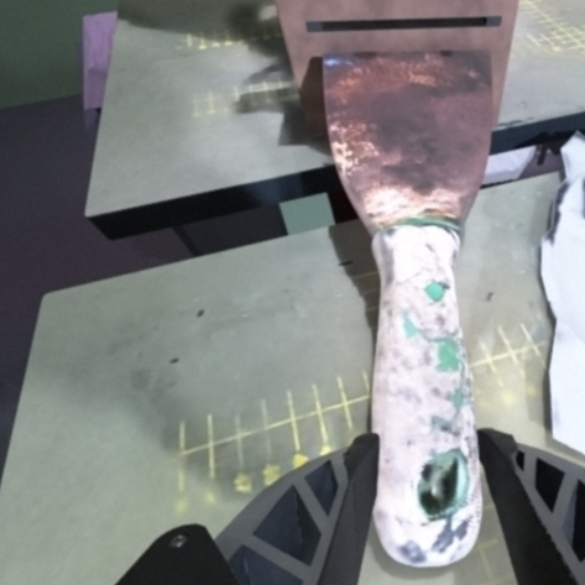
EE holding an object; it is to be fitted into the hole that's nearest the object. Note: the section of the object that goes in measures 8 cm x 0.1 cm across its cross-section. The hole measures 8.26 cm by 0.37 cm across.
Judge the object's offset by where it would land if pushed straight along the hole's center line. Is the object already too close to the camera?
No
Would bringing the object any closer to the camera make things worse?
No
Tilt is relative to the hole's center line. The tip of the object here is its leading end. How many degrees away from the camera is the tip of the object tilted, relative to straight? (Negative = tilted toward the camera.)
-11°
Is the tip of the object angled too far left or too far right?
Too far right
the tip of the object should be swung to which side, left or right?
left
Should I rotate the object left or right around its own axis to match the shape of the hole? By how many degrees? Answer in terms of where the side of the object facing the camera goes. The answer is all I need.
0 degrees
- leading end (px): (406, 51)
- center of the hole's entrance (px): (404, 24)
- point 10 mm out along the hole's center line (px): (405, 32)
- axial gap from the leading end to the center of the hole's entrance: 20.9 mm
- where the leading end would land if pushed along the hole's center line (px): (405, 32)
